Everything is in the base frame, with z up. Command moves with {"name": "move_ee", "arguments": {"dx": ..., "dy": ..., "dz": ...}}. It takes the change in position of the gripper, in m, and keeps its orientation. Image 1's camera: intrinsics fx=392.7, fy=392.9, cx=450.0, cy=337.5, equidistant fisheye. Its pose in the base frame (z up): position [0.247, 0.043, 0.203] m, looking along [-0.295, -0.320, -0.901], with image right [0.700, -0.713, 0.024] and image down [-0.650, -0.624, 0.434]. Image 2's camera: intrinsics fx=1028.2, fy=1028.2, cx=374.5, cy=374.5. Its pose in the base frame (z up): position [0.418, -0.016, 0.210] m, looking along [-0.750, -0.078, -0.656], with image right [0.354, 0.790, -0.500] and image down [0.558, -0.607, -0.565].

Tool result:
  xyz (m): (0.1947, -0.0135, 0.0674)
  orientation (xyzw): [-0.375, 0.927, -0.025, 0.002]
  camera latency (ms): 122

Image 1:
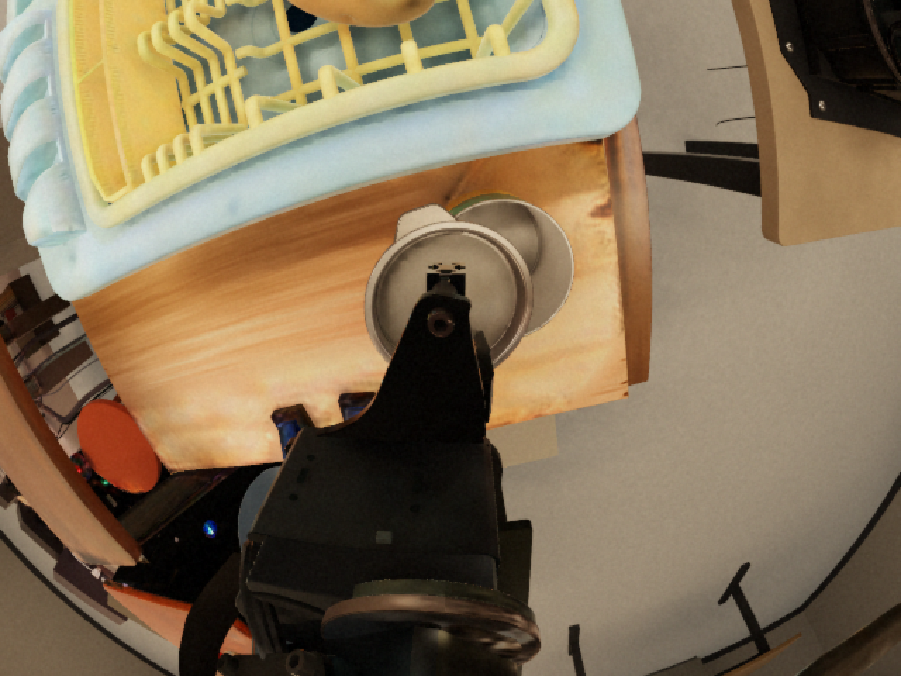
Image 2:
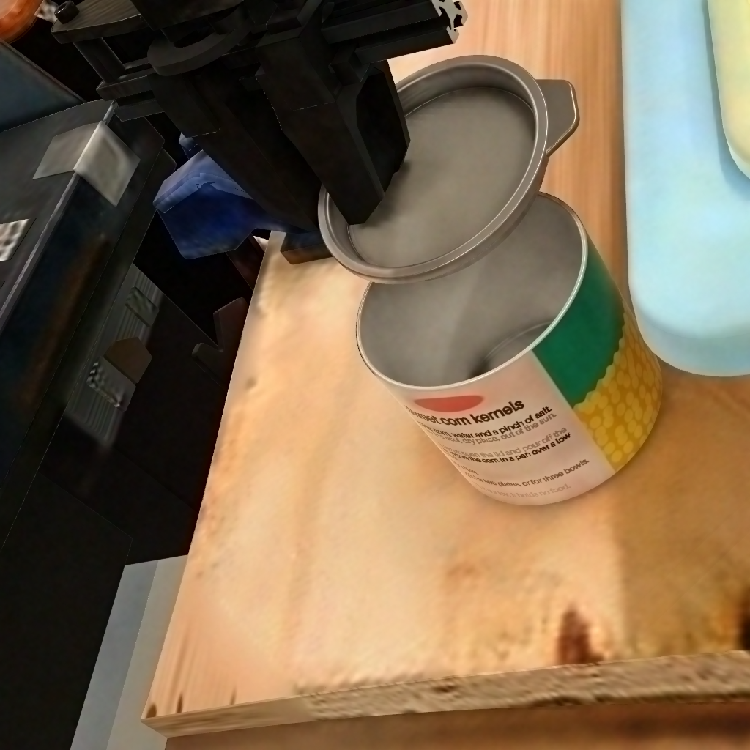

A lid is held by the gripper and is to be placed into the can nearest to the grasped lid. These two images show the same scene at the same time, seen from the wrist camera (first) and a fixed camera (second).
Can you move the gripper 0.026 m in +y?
{"name": "move_ee", "arguments": {"dx": 0.0000, "dy": 0.0260, "dz": 0.0000}}

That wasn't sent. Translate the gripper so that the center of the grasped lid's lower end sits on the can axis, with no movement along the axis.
{"name": "move_ee", "arguments": {"dx": 0.0205, "dy": -0.0109, "dz": 0.0000}}
